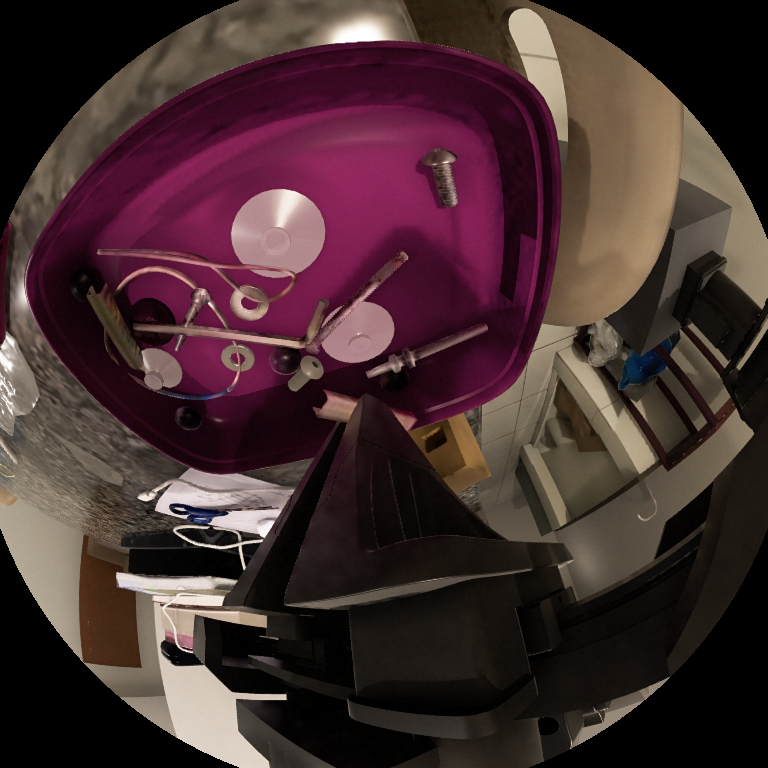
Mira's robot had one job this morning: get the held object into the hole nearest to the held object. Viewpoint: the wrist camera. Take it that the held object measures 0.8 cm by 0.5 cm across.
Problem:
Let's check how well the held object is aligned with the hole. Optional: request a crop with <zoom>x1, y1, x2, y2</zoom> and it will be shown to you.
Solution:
<zoom>380, 390, 480, 490</zoom>
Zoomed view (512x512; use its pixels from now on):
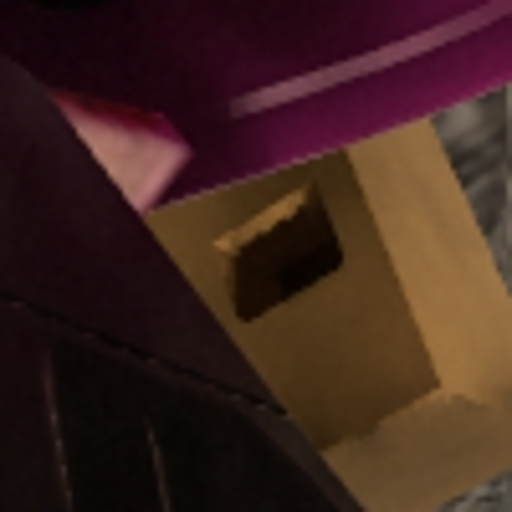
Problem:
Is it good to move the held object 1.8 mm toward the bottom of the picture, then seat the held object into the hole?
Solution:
No. Swing the held object's tail end 9.4 deg toward the top of the picture and 3.6 deg further from the camera, pivoting on its leading end. Turn it 15.8 deg clockwise, as seen from its tail end. Then make that move, and push it straight in.
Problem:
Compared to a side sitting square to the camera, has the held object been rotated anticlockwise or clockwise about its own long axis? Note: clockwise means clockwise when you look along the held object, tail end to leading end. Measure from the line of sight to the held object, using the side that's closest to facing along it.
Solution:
clockwise
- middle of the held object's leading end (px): (150, 169)
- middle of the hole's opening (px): (277, 253)
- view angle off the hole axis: 35.4 deg
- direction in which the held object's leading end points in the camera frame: [0.68, 0.23, 0.70]
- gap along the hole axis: 21.8 mm
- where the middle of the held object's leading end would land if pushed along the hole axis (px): (285, 236)
